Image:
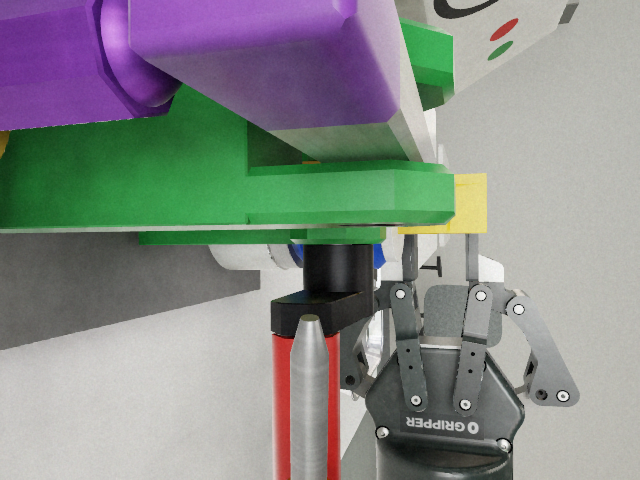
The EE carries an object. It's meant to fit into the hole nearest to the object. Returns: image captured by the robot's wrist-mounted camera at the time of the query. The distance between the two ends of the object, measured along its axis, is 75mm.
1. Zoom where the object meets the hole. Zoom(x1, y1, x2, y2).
zoom(150, 140, 490, 480)
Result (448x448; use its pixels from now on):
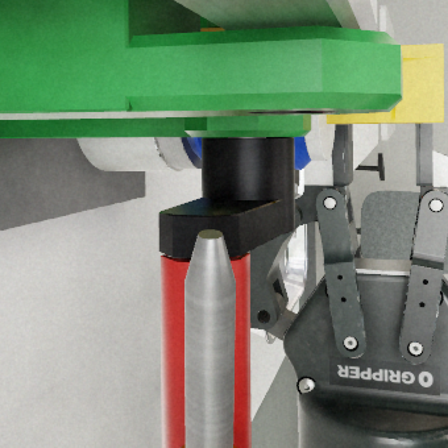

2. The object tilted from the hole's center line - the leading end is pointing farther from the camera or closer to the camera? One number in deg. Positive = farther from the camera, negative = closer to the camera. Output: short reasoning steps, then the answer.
If it were straight, the object would be seen about 98° from end-on
It's seen about 113° from end-on
Its back end leans 113 - 98 = 15° farther from the camera, so its leading end points closer to the camera
Final answer: -15

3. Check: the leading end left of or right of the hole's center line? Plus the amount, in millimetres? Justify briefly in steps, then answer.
Leading end at [210, 234], hole at [293, 112]
Gap along the axis ≈ 13.9 mm
Pushed straight in, it lands at [209, 112]
Its miss has a component of 83.3 px left
Scale that way ≈ 8.75 px/mm
Offset = 83.3 / 8.75 = 9.5 mm
Final answer: left, 9.5 mm
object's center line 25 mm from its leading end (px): [209, 421]
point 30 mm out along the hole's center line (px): [294, 375]
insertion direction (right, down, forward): [0.00, -1.00, 0.01]
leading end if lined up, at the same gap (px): [293, 234]
